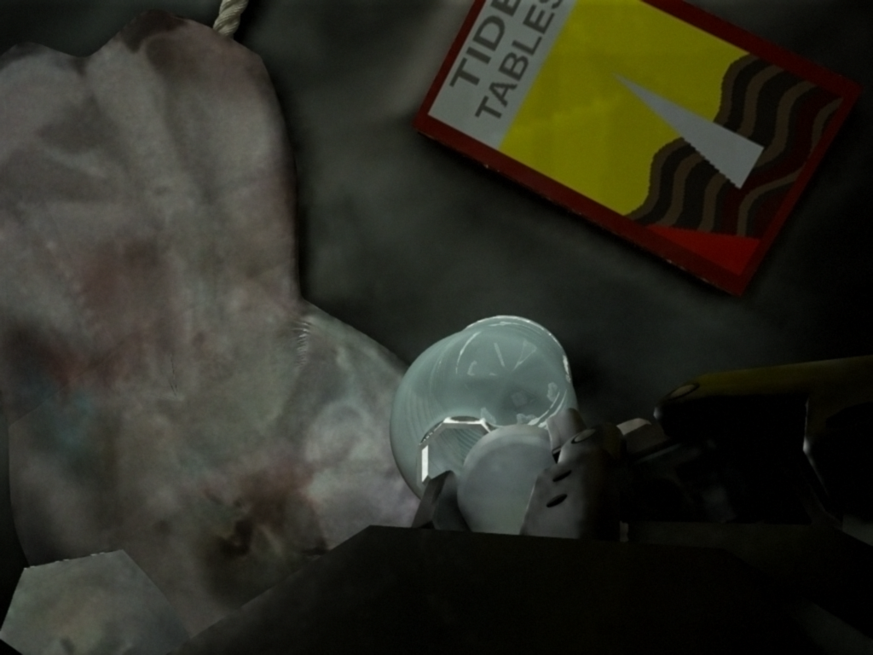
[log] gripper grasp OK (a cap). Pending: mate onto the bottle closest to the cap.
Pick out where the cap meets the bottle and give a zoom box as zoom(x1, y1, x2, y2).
zoom(360, 250, 740, 630)
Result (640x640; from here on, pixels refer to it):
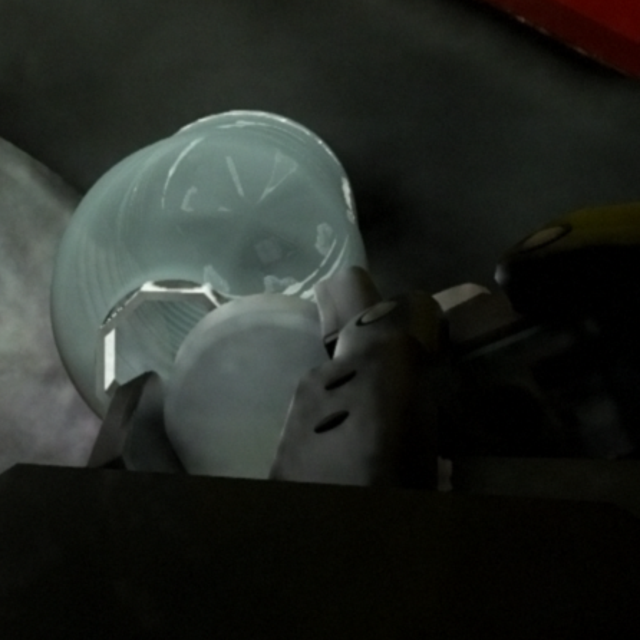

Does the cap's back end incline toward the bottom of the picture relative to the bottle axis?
Yes

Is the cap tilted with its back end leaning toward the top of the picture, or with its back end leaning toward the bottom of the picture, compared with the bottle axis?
Down

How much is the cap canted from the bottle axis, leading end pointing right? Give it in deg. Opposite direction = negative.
-2

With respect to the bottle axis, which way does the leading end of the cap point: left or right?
Left

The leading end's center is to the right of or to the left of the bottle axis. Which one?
Right

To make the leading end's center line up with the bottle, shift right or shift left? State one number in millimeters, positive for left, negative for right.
15

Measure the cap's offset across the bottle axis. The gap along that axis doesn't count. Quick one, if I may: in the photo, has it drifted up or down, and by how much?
Down, 2 mm
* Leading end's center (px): (272, 393)
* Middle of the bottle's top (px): (171, 368)
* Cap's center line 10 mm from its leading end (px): (272, 415)
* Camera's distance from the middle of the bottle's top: 18.5 cm
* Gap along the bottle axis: 4 mm
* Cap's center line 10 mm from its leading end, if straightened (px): (269, 412)
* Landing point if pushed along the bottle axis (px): (273, 386)
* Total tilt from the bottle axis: 3 degrees
